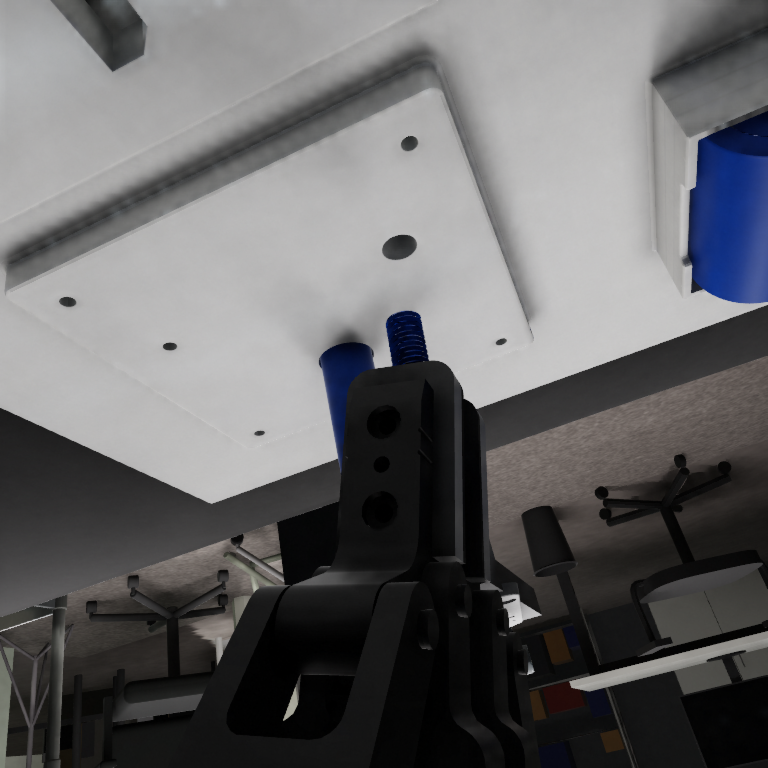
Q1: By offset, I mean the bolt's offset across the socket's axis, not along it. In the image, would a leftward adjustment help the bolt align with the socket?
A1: No
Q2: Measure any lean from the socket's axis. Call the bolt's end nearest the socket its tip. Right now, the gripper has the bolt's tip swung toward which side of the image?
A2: Right
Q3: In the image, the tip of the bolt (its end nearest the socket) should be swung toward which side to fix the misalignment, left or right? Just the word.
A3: left
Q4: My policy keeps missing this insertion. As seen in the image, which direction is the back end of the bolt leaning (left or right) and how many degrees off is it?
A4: Left, 4 degrees
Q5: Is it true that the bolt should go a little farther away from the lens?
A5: Yes
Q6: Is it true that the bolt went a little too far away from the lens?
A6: No
